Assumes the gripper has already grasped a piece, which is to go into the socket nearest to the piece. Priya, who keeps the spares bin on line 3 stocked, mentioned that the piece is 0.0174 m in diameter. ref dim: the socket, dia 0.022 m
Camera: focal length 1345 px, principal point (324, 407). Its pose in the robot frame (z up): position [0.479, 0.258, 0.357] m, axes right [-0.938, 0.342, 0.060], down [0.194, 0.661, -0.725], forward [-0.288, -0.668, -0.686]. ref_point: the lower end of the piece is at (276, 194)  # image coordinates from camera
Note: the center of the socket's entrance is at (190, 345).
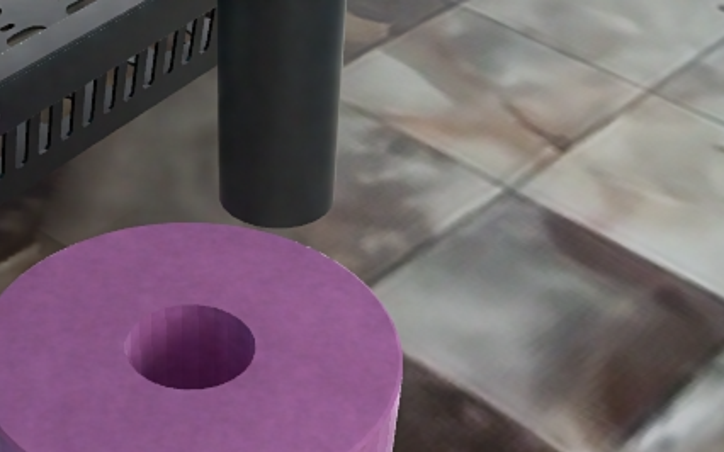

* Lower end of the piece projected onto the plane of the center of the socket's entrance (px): (269, 360)
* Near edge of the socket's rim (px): (188, 390)
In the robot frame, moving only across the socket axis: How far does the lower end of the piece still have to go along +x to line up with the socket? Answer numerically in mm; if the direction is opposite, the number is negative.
12
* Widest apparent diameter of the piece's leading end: 116 px
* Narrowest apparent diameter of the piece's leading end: 65 px
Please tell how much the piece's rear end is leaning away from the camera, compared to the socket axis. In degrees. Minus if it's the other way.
1
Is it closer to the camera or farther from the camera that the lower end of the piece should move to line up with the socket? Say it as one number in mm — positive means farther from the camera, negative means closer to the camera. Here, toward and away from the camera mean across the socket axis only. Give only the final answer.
4
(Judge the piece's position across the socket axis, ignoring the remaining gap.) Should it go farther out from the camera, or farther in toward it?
Farther out from the camera, 4 mm.
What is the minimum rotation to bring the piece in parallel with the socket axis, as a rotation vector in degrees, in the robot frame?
[-1, -1, 0]
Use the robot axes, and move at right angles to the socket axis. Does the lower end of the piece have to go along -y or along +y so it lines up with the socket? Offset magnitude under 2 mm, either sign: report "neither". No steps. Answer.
-y
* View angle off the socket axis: 49°
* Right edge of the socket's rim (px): (255, 347)
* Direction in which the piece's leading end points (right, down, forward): [-0.05, 0.73, 0.68]
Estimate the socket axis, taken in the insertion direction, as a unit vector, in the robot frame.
[0.00, 0.00, -1.00]
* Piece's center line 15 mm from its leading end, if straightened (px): (280, 108)
